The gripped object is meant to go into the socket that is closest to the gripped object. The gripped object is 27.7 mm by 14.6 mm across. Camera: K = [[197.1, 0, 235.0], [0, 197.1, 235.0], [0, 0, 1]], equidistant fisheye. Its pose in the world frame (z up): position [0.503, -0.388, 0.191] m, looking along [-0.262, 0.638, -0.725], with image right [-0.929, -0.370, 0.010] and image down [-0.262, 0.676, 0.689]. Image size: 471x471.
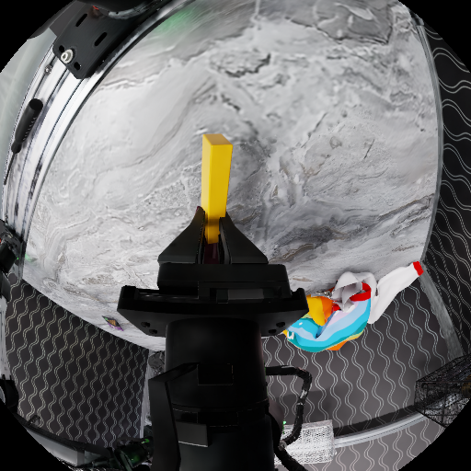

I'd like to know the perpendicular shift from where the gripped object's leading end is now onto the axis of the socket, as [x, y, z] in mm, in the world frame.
[0.3, 0.0, 0.6]
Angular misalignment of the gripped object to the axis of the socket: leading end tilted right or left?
right
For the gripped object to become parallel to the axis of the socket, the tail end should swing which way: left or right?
right
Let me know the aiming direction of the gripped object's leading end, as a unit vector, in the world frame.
[-0.27, 0.96, -0.02]
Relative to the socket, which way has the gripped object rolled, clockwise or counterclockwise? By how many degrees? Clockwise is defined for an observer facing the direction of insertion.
18.4° counterclockwise
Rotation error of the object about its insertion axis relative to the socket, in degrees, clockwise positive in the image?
-18.4
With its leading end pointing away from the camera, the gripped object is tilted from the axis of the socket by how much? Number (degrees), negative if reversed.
4.0
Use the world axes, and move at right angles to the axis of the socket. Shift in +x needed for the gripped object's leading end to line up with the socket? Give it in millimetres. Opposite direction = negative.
0.3
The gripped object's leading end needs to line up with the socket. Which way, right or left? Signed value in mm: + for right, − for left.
-0.2
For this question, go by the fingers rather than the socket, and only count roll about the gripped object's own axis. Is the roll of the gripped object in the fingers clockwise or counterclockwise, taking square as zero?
counterclockwise
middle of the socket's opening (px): (206, 243)
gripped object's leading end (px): (211, 232)
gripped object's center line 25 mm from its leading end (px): (212, 211)
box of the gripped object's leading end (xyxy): [201, 222, 223, 244]
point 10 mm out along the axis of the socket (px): (209, 236)
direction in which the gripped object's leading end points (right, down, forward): [-0.11, 0.71, 0.70]
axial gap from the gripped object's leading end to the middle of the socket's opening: 15.2 mm
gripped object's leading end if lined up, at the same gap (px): (211, 233)
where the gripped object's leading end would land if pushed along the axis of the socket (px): (207, 243)
